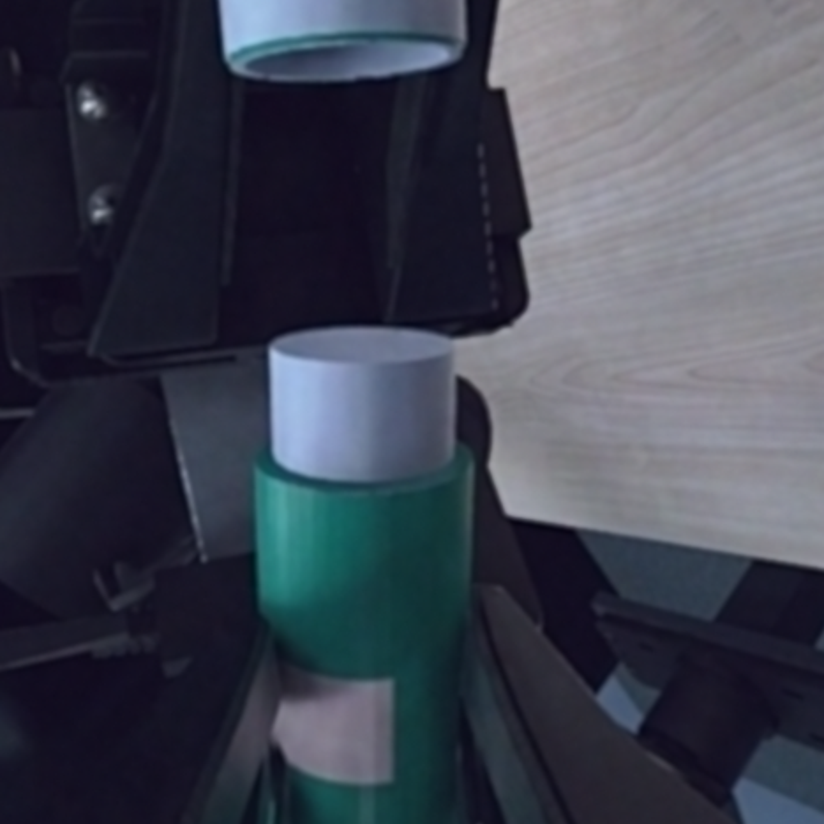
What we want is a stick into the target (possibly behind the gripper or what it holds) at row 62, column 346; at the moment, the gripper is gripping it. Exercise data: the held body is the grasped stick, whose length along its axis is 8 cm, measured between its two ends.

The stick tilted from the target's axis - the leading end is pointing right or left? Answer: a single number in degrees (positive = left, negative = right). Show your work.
Leading end at (363, 343)
50 mm back along its center line: (364, 751)
If it were straight, that would be at (387, 753)
The difference has a component of 22.5 px left
At about 8.32 px/mm, that's 22.5 / 8.32 = 2.7 mm
Its back end leans asin(2.7 / 50) = 3° that way, so its leading end points right
Answer: -3
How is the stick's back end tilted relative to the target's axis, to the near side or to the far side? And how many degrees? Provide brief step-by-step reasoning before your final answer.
If it were straight, the stick would be seen about 100° from end-on
It's seen about 101° from end-on
Its back end leans 101 - 100 = 1° to the far side, so its leading end points to the near side
Answer: 1° to the far side
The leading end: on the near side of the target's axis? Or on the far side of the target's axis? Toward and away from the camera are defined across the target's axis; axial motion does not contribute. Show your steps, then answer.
Leading end at (363, 343), target at (346, 62)
Gap along the axis ≈ 29.3 mm
Pushed straight in, it lands at (346, 57)
Its miss has a component of 5.4 px to the near side
Scale that way ≈ 1.6 px/mm
Offset = 5.4 / 1.6 = 3.4 mm
Answer: near side
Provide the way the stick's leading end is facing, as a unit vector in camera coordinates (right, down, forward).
[0.00, -0.98, -0.21]
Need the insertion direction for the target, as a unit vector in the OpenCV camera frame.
[-0.06, -0.98, -0.20]
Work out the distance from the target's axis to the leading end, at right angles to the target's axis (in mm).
3.4
